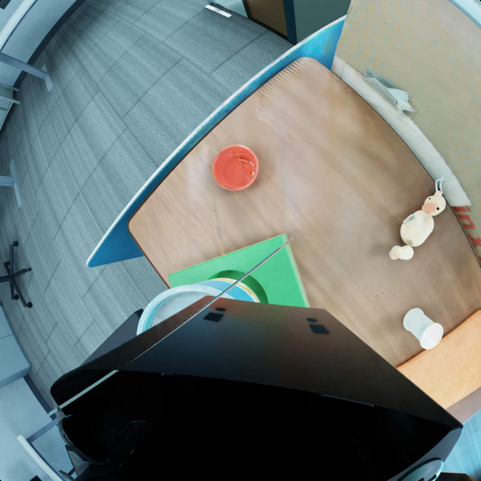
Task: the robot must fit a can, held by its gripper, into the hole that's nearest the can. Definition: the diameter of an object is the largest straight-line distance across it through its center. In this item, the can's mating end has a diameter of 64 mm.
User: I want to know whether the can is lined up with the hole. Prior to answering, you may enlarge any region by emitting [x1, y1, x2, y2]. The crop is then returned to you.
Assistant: [160, 250, 290, 380]
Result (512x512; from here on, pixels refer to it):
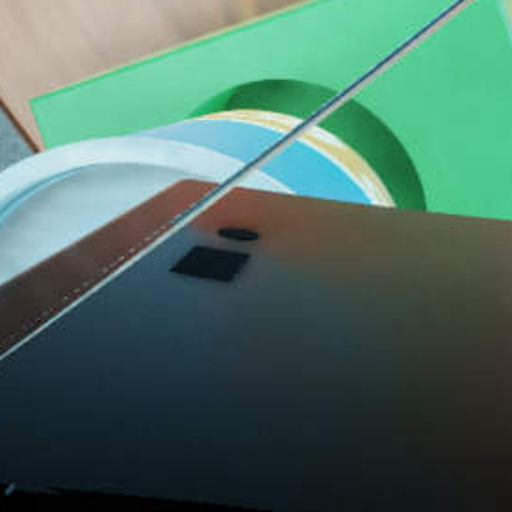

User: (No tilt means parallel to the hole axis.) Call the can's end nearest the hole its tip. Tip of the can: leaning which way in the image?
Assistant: Left

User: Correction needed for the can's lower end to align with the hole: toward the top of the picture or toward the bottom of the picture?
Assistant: Up

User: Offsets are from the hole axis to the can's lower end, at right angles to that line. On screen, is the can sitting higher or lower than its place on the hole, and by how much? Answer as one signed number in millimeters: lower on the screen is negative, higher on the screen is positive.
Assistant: -1.0 mm

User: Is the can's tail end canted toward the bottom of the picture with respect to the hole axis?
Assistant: No
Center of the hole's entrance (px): [286, 216]
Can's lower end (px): [249, 265]
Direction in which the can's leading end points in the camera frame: [0.10, 0.10, 0.99]
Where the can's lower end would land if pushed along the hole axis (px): [287, 220]
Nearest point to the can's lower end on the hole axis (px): [249, 260]
